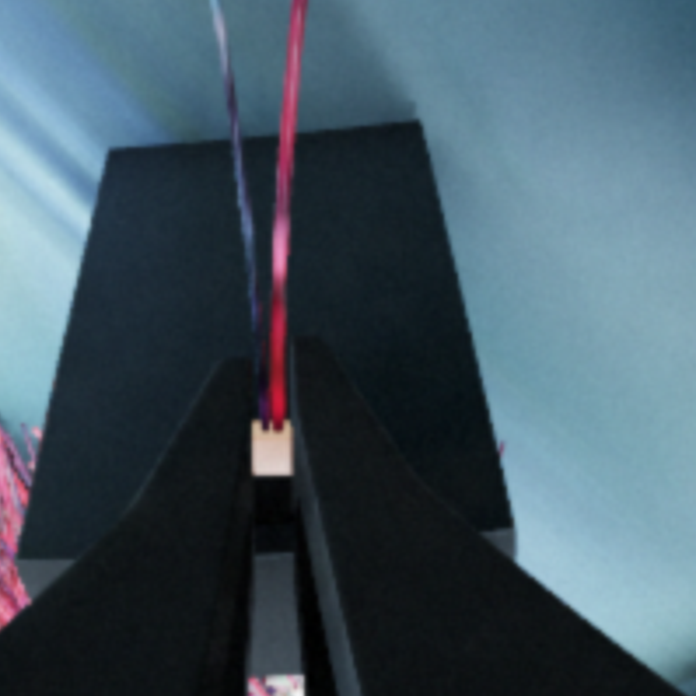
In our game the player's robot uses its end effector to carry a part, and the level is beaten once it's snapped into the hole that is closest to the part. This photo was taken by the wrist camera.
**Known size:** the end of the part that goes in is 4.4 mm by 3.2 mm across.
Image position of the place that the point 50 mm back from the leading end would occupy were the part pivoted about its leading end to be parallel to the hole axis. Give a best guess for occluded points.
(205, 56)
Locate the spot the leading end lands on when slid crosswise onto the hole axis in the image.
(267, 455)
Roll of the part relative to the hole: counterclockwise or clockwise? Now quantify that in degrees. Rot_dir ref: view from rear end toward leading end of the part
Unclear from this view: somewhere between 5.0° clockwise and 24.0° counterclockwise. A closer look or another angle would help.
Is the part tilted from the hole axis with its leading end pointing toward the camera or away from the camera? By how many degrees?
toward, 0.5°
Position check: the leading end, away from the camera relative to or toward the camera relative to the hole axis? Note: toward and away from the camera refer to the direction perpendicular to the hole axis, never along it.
toward
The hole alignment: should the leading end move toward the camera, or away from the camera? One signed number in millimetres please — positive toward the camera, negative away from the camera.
-1.8
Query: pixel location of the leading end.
(273, 466)
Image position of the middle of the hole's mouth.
(275, 501)
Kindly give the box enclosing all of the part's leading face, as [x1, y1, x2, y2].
[252, 456, 294, 477]
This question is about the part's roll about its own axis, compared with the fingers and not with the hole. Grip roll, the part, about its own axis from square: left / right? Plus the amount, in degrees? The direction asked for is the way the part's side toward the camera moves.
Hard to tell from this view: probably between 5.0° left and 24.0° right. A closer look or another angle would help.
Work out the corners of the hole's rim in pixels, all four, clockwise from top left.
(238, 480), (312, 475), (314, 521), (237, 527)
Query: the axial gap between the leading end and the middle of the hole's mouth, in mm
7.9 mm
